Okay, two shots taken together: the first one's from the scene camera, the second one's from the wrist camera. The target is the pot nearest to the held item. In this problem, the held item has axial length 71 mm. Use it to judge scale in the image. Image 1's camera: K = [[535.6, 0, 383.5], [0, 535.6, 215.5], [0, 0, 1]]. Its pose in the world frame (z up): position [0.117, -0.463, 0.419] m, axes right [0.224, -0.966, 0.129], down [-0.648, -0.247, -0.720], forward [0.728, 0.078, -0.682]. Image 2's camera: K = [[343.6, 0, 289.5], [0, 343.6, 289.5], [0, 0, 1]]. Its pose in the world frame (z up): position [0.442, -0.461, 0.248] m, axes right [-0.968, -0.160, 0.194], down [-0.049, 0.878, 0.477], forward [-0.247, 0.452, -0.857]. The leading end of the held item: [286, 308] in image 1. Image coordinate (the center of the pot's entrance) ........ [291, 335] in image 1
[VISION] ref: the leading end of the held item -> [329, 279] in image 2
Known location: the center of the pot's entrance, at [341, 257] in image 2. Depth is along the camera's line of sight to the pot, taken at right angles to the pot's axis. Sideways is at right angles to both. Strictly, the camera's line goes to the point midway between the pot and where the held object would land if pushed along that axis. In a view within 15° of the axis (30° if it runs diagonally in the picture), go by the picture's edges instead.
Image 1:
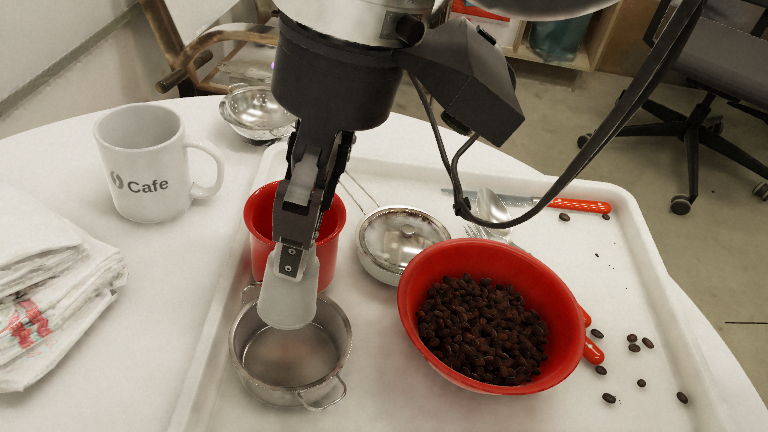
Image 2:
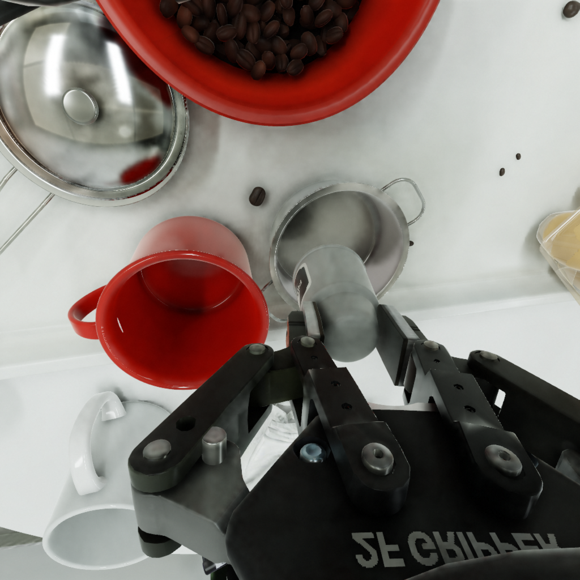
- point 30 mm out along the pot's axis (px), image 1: [292, 313]
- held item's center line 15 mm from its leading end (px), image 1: [288, 294]
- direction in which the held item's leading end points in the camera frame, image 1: [-0.21, 0.81, 0.55]
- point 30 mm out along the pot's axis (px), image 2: [357, 277]
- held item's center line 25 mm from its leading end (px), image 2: [335, 296]
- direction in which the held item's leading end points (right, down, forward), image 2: [-0.03, -0.42, 0.91]
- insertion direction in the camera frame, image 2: [-0.19, -0.48, 0.86]
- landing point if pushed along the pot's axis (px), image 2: [321, 267]
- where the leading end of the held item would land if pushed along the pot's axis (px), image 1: [286, 320]
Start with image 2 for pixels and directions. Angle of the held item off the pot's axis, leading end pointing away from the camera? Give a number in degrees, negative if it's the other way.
+9
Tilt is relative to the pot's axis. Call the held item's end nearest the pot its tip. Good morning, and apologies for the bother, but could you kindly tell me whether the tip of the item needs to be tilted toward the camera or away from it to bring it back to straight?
Toward
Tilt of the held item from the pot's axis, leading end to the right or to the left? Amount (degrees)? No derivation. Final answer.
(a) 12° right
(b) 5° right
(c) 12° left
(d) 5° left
b
